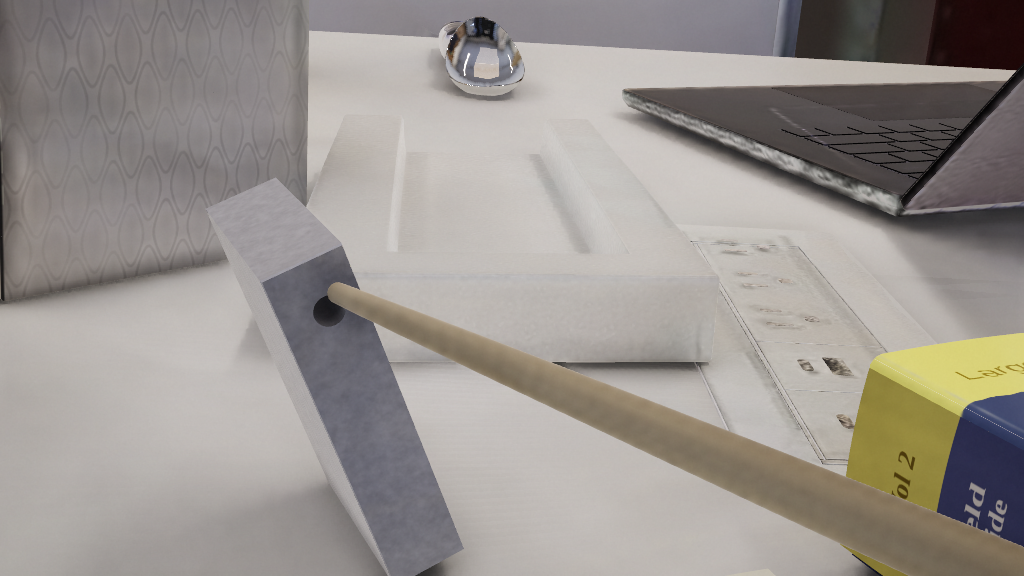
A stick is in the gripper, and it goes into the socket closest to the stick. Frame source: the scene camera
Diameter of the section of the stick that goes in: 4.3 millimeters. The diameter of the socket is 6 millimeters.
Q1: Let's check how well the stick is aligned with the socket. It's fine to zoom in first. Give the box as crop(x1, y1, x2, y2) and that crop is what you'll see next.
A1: crop(250, 220, 420, 390)
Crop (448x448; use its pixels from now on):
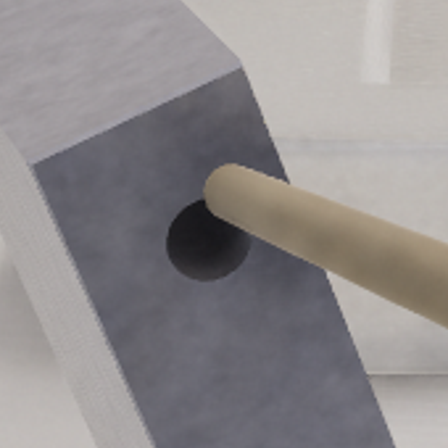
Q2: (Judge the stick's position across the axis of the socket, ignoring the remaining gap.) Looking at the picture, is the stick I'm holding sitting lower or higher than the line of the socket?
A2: higher
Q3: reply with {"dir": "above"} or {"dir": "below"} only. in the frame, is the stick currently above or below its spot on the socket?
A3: {"dir": "above"}
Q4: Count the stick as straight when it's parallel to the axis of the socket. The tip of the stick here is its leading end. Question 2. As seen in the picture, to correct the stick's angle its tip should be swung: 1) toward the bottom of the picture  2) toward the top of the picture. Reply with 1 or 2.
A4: 2
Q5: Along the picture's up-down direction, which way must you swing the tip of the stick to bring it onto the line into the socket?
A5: Upward
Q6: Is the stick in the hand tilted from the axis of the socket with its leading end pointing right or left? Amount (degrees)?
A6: left, 3°
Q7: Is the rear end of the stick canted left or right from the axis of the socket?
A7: right
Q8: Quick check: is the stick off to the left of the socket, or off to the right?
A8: It's off to the right.
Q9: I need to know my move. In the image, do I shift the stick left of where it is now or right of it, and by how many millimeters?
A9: Left of it, 0.7 mm
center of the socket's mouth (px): [209, 239]
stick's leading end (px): [229, 191]
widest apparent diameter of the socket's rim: 90 px
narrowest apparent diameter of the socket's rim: 79 px
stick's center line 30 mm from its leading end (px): [399, 264]
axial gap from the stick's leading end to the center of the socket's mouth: 3.0 mm
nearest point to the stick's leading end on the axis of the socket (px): [222, 254]
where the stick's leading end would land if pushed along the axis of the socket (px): [216, 176]
